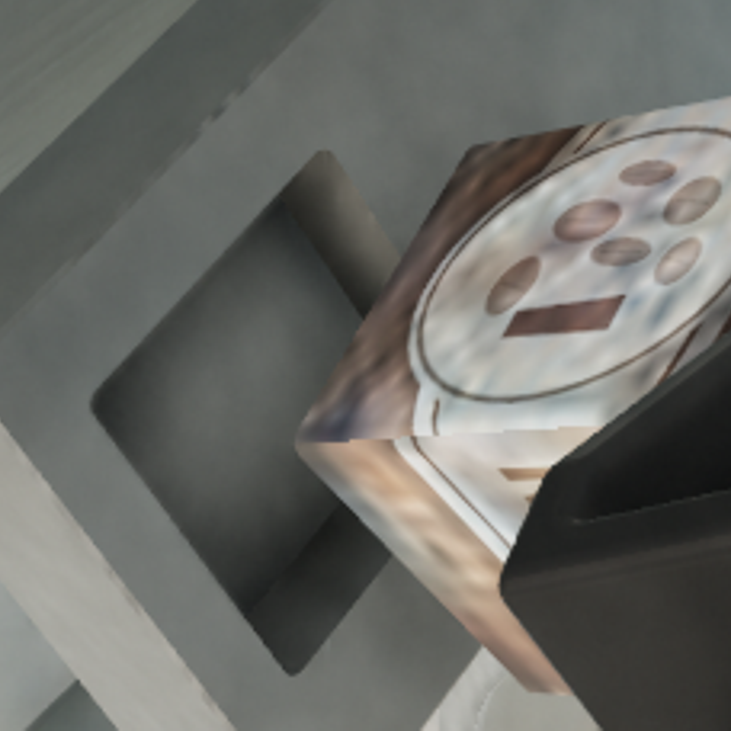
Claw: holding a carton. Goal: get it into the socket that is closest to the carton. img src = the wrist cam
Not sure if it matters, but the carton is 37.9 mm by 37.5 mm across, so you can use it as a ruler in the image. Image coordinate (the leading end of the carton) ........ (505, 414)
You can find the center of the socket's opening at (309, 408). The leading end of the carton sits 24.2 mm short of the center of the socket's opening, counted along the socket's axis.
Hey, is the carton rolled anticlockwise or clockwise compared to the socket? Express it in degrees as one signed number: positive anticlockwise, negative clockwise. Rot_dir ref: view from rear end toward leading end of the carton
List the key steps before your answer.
Across its leading end, its midline runs from (417, 577) to (585, 267)
Matched to the socket, that would run from (403, 561) to (597, 282)
So it's rolled about 7° anticlockwise
=> +7
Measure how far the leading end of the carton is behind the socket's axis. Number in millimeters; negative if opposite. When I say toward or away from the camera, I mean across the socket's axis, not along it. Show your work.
Leading end at (505, 414), socket at (309, 408)
Gap along the axis ≈ 24.2 mm
Pushed straight in, it lands at (345, 398)
Its miss has a component of 34.8 px away from the viewer
Scale that way ≈ 7.59 px/mm
Offset = 34.8 / 7.59 = 4.6 mm
=> +4.6
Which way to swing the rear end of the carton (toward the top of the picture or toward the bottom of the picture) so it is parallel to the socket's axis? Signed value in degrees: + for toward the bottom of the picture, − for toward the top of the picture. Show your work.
Leading end at (505, 414)
10 mm back along its center line: (579, 409)
If it were straight, that would be at (578, 422)
The difference has a component of 12.8 px toward the top of the picture
At about 10.98 px/mm, that's 12.8 / 10.98 = 1.2 mm
Its rear end leans asin(1.2 / 10) = 7° that way, so its leading end points toward the bottom of the picture
=> +7
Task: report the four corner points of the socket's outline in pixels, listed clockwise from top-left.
(325, 142), (504, 413), (292, 682), (84, 402)
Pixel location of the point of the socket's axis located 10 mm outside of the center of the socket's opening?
(372, 415)
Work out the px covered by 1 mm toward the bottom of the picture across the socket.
10.0
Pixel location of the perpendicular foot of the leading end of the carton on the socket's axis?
(468, 425)
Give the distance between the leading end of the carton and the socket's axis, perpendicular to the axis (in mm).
4.8 mm
